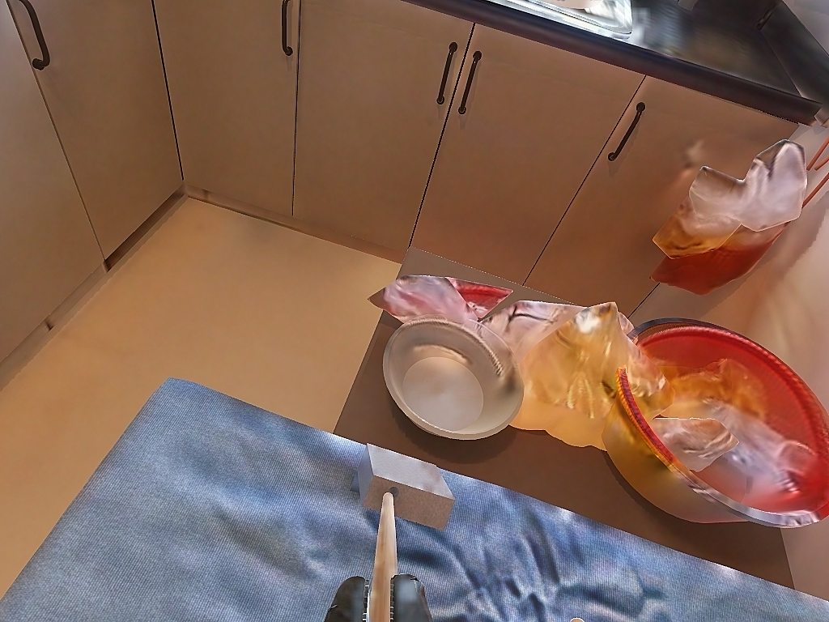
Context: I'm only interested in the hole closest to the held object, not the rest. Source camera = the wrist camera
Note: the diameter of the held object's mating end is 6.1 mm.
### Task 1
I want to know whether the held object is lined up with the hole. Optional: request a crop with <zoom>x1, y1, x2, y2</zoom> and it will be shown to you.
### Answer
<zoom>320, 450, 420, 550</zoom>
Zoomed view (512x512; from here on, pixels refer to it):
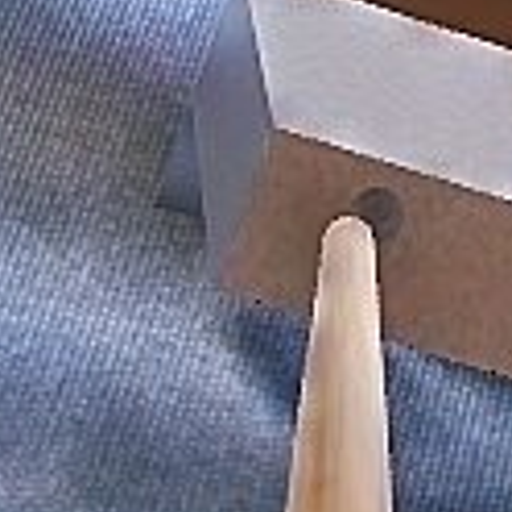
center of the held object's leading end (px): (348, 241)
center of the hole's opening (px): (376, 216)
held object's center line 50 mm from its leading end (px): (345, 323)
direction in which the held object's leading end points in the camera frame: [-0.05, 0.22, 0.98]
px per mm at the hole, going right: 8.5
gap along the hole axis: 7 mm
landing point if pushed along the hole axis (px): (342, 216)
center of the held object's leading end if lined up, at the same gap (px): (383, 241)
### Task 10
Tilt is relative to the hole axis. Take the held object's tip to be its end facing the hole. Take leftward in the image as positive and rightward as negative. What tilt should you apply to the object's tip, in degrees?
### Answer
2°
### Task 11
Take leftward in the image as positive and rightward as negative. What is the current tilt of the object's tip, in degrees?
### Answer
-2°
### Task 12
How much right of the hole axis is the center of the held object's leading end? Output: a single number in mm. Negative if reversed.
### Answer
-4
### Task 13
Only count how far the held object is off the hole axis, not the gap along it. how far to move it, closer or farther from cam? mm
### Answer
farther, 1 mm
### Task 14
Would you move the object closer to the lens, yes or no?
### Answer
No
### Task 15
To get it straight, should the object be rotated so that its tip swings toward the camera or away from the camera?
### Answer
Toward the camera
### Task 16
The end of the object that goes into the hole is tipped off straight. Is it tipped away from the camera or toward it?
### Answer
away
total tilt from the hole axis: 16 degrees
